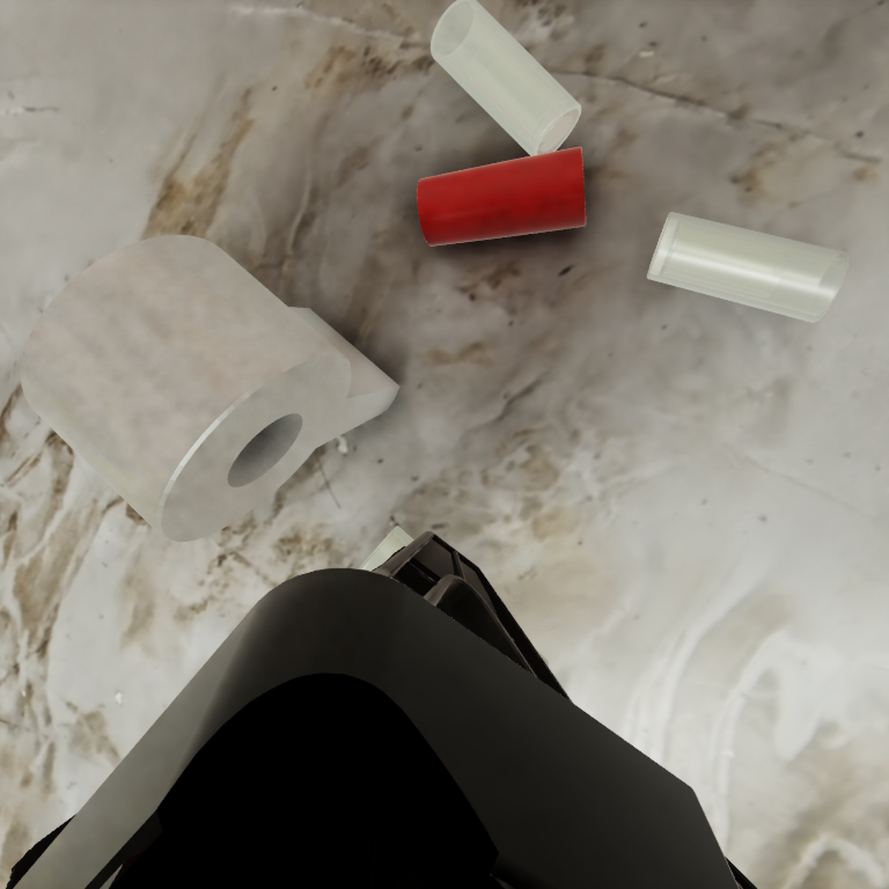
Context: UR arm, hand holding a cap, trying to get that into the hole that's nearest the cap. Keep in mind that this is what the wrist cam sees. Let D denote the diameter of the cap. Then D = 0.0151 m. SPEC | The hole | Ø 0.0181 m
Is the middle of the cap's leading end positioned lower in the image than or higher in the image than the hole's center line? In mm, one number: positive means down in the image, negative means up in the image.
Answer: 1.5
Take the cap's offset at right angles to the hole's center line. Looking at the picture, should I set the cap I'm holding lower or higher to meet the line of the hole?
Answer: higher
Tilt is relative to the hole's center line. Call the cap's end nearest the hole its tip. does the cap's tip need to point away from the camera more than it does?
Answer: yes
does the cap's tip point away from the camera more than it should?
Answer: no
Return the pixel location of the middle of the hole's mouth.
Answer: [266, 450]
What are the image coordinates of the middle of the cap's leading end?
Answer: [369, 557]
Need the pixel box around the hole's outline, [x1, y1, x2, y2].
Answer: [227, 413, 302, 487]
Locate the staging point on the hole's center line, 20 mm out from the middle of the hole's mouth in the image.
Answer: [344, 522]
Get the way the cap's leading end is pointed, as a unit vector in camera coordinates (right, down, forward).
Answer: [-0.75, -0.66, 0.01]
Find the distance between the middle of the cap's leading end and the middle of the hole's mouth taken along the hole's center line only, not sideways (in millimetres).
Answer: 27.6
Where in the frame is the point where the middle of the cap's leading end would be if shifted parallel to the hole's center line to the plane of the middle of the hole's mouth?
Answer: [260, 456]
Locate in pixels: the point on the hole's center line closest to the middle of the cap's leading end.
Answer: [375, 550]
